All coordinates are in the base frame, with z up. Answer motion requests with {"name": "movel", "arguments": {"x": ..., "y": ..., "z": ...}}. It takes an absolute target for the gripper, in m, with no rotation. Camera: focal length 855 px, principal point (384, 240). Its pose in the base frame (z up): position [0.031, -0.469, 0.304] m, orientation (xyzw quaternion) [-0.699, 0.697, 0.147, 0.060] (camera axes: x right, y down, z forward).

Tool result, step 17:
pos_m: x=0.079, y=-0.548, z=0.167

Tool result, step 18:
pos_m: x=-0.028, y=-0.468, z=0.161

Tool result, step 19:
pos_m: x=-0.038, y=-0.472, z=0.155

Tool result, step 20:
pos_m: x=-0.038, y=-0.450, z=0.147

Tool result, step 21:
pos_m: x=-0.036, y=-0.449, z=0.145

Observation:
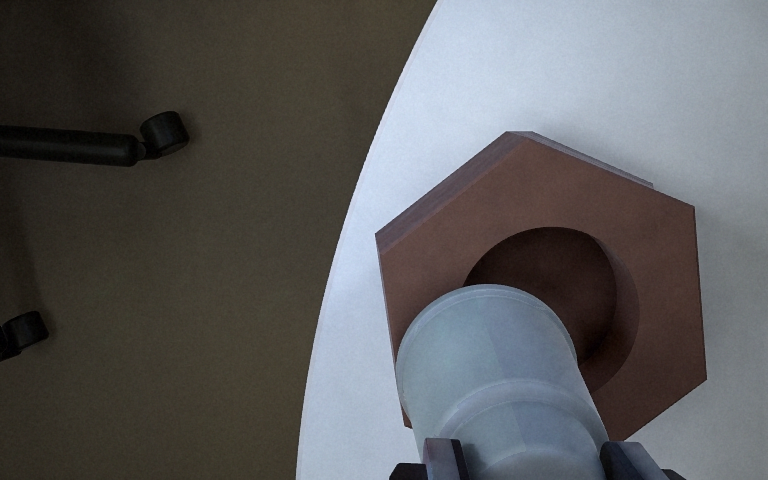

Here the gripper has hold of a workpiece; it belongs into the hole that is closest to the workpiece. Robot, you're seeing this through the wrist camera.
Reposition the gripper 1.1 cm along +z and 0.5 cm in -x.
{"name": "movel", "arguments": {"x": -0.041, "y": -0.449, "z": 0.156}}
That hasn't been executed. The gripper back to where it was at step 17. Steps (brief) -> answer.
Now at x=-0.036, y=-0.449, z=0.145
Move by x=0.115, y=-0.099, z=0.022
x: -0.036 + 0.115 = 0.079
y: -0.449 - 0.099 = -0.548
z: 0.145 + 0.022 = 0.167
=> {"name": "movel", "arguments": {"x": 0.079, "y": -0.548, "z": 0.167}}
